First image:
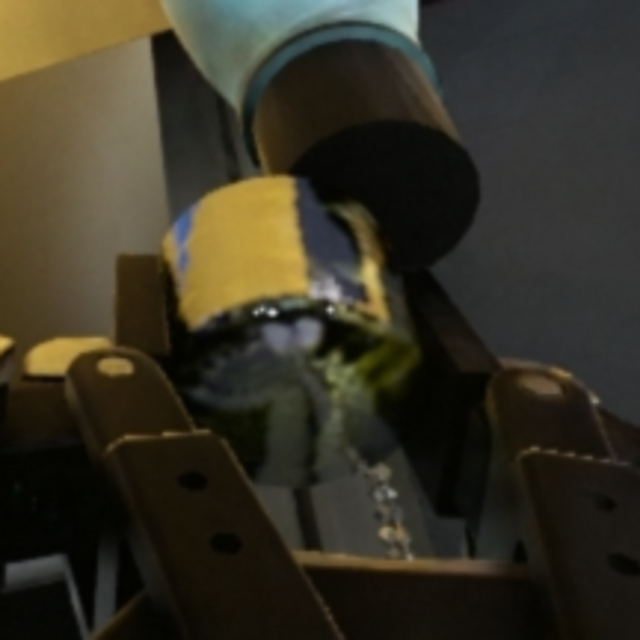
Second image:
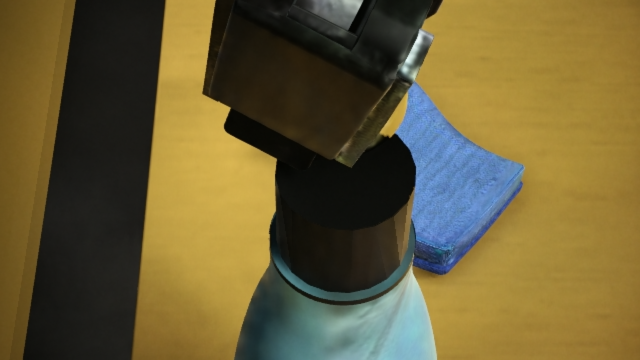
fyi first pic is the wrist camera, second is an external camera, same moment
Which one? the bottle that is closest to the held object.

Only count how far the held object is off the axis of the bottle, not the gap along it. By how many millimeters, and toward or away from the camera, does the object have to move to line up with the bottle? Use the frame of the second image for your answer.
19 mm toward the camera.
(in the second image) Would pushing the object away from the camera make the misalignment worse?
Yes
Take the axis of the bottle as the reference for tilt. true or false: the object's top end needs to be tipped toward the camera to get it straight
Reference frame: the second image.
true
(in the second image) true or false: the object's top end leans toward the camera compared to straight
false
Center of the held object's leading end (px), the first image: (274, 269)
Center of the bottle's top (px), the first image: (377, 207)
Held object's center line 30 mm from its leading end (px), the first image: (291, 408)
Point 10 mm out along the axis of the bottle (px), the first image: (391, 245)
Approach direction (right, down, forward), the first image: [-0.01, -0.54, 0.84]
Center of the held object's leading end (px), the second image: (327, 100)
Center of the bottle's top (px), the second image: (345, 171)
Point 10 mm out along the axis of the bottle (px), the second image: (347, 145)
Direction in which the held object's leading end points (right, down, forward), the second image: [0.00, 0.63, 0.78]
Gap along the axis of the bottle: 3 mm
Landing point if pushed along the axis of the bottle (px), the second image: (326, 108)
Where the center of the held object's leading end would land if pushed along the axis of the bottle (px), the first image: (271, 257)
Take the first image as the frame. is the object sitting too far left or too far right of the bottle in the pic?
too far left
